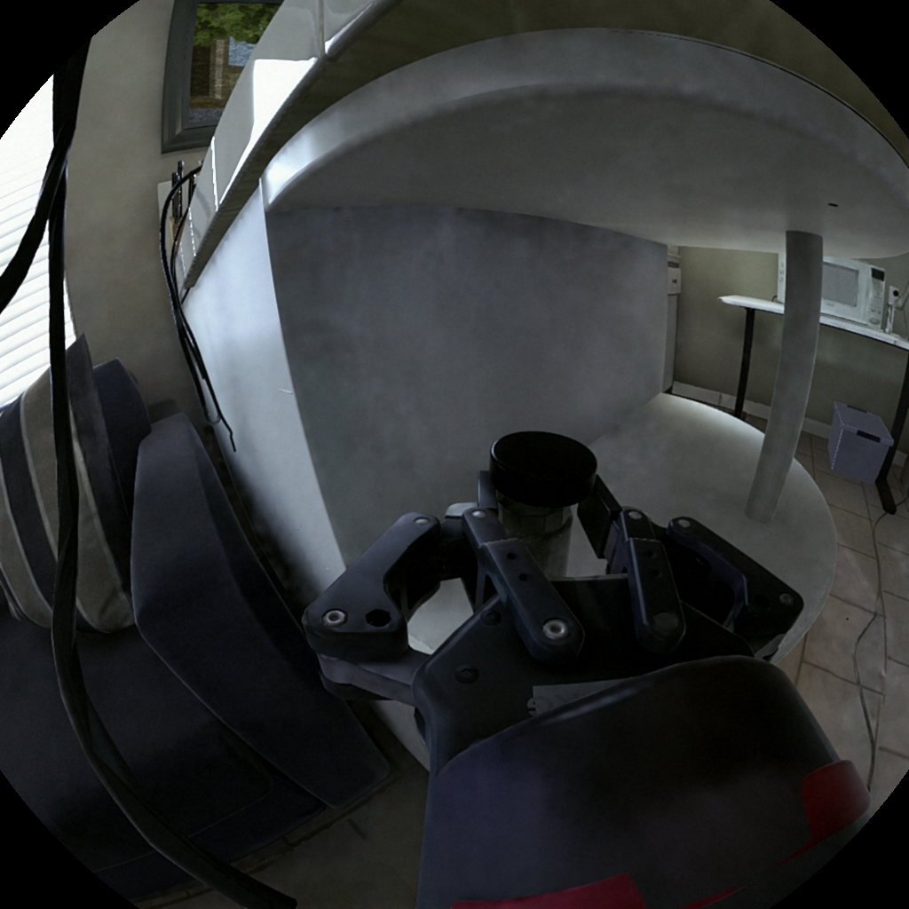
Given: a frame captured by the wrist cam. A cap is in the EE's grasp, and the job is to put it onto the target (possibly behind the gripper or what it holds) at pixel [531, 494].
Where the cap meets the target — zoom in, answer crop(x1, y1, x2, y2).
crop(410, 430, 620, 640)
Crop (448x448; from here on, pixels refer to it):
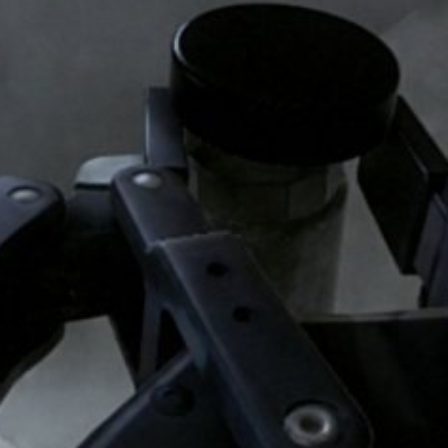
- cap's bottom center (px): (280, 101)
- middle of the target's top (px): (260, 137)
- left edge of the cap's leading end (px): (168, 89)
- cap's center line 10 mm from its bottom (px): (286, 57)
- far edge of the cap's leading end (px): (279, 50)
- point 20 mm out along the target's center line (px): (260, 60)
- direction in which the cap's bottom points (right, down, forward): [-0.02, 0.88, 0.47]
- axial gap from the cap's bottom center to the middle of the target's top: 19.3 mm
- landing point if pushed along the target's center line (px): (278, 179)

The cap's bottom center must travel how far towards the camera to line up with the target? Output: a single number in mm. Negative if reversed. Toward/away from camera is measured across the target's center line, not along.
-16.4

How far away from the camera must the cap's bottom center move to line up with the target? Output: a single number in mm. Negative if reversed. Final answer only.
16.4

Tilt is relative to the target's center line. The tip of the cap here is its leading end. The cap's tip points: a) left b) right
a

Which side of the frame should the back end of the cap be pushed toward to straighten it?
Left
